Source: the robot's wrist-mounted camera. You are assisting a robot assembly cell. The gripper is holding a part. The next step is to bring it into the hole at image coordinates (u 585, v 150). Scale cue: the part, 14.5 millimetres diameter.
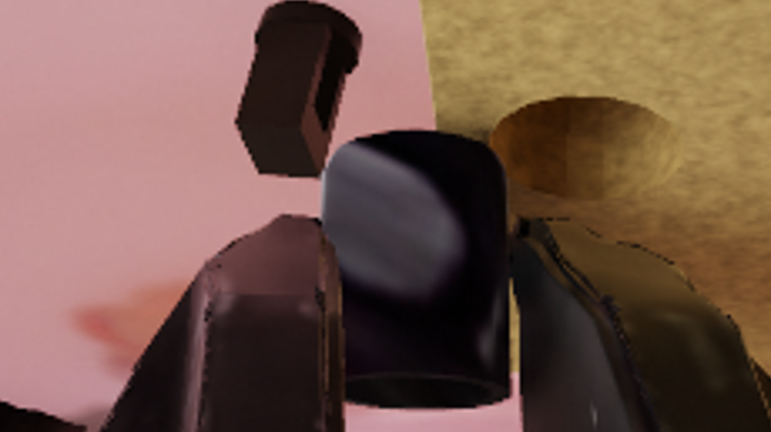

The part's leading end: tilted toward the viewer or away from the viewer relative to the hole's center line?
toward
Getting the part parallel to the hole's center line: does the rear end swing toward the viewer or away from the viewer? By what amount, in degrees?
12° toward
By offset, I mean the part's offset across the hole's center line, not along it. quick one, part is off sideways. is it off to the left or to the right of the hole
to the left
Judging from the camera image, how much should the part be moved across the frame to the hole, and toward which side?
13.5 mm toward the right
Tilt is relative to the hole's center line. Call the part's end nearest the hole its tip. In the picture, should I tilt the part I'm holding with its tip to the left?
No
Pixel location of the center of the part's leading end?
(414, 143)
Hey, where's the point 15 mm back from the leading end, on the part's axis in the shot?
(413, 327)
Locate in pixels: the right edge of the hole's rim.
(685, 158)
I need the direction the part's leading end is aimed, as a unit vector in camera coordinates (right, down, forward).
[0.04, -0.92, 0.38]
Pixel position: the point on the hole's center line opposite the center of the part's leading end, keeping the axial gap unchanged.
(584, 164)
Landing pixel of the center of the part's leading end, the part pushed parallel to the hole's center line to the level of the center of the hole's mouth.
(416, 129)
